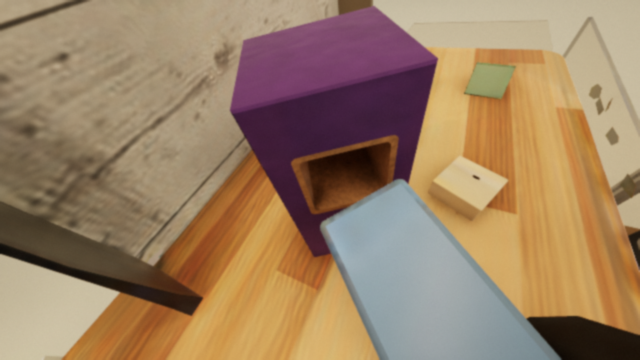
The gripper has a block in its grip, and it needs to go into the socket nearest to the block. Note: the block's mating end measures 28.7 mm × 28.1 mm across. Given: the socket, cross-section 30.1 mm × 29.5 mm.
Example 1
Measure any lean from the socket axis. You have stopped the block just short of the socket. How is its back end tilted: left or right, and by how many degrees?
Right, 13°
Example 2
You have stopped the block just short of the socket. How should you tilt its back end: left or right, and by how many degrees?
Left, 13°
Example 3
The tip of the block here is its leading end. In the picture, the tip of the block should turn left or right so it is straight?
right
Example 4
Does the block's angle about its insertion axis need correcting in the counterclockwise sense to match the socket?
No.
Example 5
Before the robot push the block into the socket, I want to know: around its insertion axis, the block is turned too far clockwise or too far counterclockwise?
Too far counterclockwise
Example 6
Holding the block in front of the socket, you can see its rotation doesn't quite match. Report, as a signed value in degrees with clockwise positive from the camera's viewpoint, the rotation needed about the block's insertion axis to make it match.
+10 degrees
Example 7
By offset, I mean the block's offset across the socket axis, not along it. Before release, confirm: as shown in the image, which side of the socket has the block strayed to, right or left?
Right
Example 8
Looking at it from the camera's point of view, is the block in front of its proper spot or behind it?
behind
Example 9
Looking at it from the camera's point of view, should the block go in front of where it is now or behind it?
front
